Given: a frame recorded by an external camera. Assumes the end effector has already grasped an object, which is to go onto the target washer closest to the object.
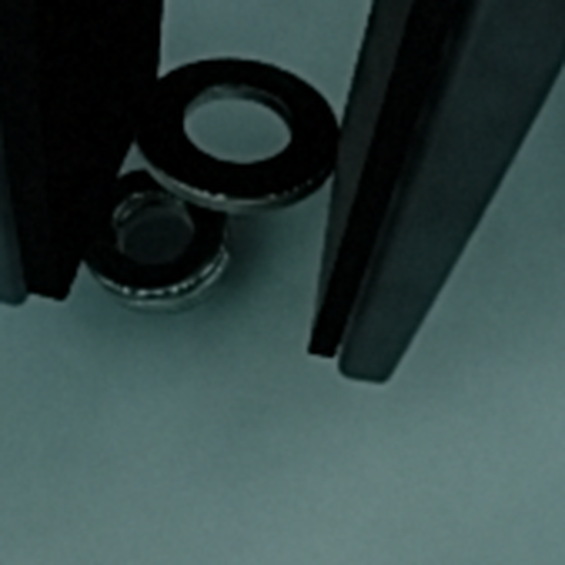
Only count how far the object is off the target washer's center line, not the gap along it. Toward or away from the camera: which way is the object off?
Toward the camera

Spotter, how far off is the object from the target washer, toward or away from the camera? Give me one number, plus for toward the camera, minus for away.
+6.1 mm

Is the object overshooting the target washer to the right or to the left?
right

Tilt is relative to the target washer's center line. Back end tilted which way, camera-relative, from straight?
Away from the camera.

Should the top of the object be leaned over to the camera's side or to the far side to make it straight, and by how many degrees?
To the camera's side, 9 degrees.
